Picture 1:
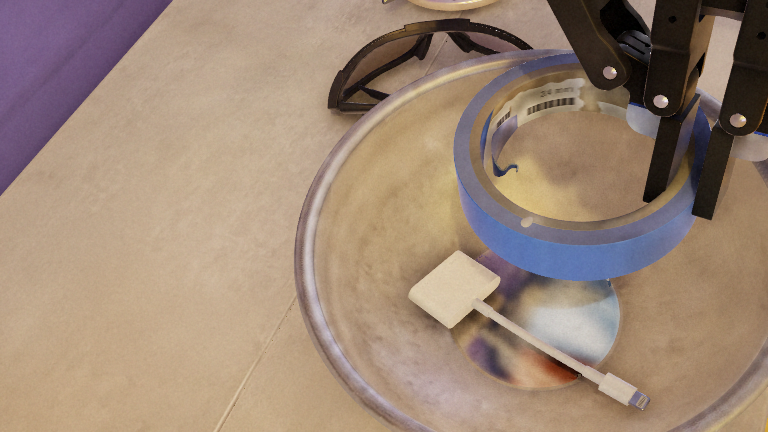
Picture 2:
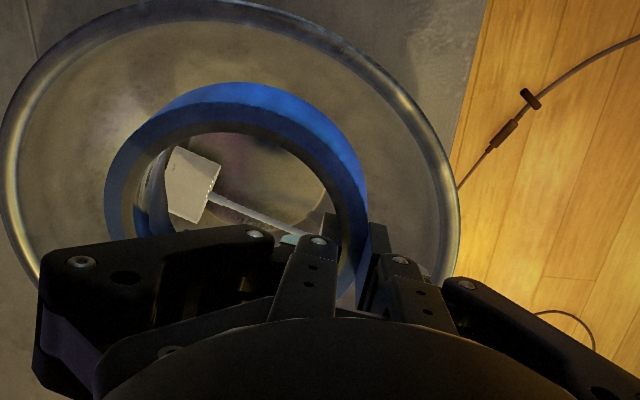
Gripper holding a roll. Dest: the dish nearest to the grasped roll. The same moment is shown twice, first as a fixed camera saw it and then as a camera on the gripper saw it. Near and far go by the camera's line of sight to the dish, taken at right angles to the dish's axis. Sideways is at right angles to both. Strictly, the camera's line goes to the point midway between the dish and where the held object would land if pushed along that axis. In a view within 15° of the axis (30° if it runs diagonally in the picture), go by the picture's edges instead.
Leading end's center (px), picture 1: (576, 178)
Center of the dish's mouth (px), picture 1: (532, 222)
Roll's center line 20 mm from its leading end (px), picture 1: (578, 147)
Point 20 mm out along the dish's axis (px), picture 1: (532, 192)
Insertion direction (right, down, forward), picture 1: [0.18, 0.57, 0.80]
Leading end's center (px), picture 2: (248, 199)
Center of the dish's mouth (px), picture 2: (225, 245)
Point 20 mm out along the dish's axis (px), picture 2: (214, 274)
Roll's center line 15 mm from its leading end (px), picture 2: (240, 218)
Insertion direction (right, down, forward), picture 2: [0.06, -0.48, 0.87]
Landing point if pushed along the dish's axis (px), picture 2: (249, 198)
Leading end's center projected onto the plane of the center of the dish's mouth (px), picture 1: (575, 180)

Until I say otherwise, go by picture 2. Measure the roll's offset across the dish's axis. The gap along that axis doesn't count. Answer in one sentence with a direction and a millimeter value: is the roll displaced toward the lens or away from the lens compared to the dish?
It is displaced 26.7 mm toward the lens.

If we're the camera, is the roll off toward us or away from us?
toward us

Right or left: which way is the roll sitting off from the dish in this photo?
right

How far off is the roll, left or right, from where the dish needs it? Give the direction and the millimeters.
1.5 mm right

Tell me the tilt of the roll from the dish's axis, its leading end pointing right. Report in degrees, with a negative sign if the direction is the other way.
0

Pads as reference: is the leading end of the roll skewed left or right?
Left

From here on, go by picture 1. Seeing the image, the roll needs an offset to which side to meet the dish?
The left

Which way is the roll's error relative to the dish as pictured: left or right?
Right

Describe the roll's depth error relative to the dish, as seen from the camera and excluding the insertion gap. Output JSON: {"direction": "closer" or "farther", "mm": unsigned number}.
{"direction": "farther", "mm": 21.0}

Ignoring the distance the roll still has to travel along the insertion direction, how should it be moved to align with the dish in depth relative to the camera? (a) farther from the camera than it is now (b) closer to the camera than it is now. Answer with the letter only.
b
